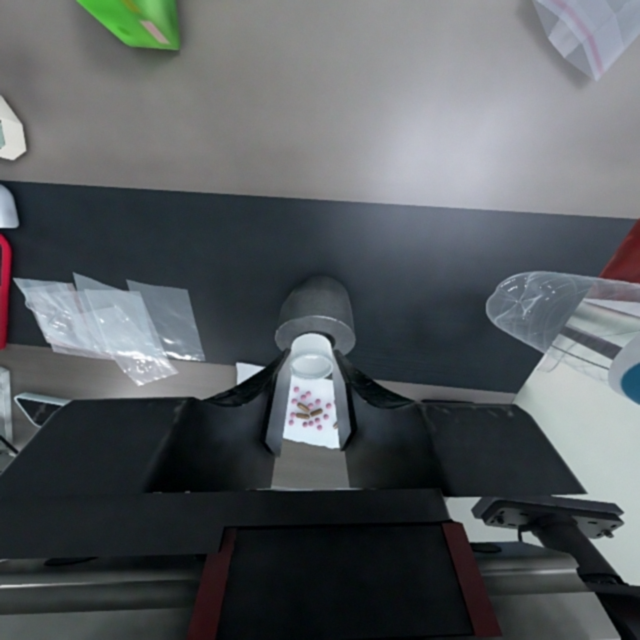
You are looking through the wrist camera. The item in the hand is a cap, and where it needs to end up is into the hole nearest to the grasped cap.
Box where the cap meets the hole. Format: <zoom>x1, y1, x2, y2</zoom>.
<zoom>270, 300, 370, 400</zoom>
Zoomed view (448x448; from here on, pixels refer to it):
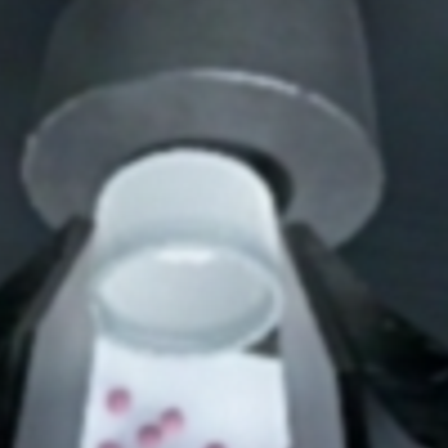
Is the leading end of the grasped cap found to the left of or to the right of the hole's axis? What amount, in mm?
3 mm left
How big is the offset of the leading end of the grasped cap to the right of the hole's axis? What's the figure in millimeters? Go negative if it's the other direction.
-3
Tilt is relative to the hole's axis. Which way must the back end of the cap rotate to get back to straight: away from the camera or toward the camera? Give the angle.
Away from the camera, 8.4°
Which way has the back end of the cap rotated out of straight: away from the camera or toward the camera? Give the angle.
Toward the camera, 8.4°
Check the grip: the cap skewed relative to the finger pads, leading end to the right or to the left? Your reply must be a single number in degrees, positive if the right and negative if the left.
-0.2
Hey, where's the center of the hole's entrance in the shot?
(203, 193)
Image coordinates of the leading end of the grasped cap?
(185, 207)
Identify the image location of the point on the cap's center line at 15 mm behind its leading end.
(184, 276)
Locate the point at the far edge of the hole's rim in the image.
(200, 240)
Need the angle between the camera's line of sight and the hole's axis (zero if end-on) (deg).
56.0
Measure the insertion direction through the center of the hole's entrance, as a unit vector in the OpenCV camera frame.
[0.02, -0.75, 0.66]
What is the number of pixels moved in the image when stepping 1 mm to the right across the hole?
5.5
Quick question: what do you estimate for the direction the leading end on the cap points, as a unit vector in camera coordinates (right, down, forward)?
[-0.02, -0.65, 0.76]
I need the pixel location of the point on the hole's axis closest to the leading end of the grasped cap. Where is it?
(202, 209)
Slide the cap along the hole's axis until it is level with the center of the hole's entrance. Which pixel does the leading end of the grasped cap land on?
(186, 191)
